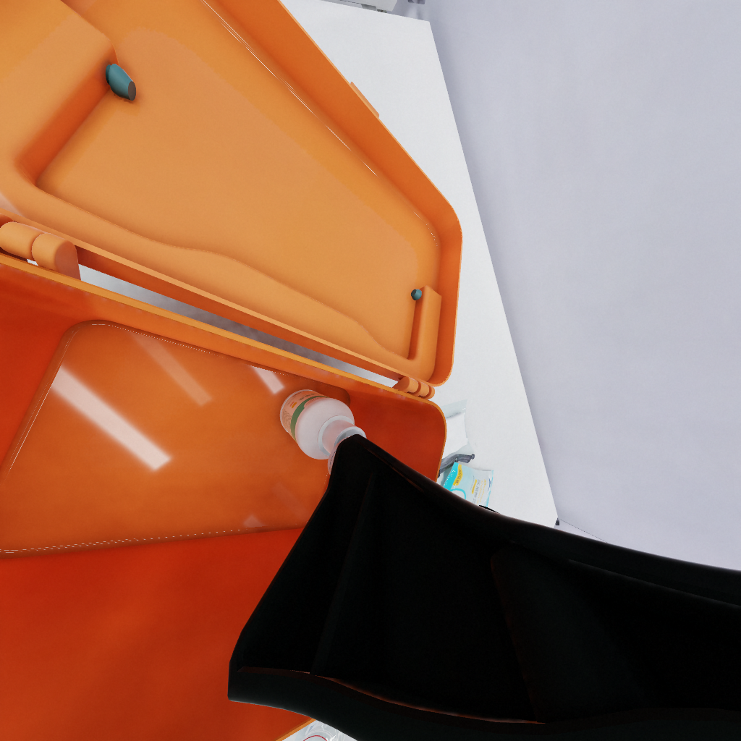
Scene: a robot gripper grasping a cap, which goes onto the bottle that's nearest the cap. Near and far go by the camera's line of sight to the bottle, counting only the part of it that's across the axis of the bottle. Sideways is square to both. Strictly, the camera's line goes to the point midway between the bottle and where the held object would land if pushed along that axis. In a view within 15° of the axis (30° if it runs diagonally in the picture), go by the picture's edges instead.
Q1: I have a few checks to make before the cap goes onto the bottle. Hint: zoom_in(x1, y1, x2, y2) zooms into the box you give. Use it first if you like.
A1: zoom_in(280, 410, 400, 530)
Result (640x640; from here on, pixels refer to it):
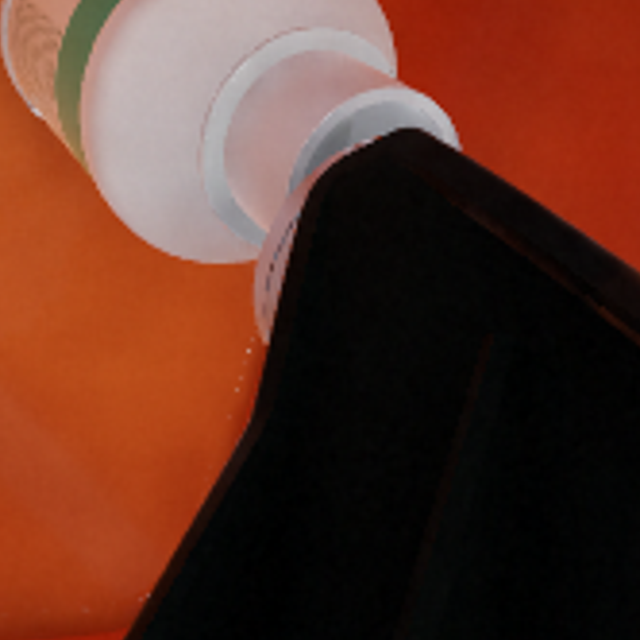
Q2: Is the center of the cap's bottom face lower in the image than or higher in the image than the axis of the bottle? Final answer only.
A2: Lower
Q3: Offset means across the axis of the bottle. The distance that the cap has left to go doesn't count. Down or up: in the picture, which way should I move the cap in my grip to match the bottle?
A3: up
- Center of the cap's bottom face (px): (375, 259)
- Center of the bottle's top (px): (378, 188)
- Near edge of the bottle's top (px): (310, 134)
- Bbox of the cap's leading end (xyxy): [252, 133, 485, 385]
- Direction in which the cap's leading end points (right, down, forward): [-0.51, -0.12, 0.85]
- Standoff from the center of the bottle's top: 5 mm
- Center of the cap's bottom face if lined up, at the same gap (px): (401, 204)
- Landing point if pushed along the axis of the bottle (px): (353, 240)
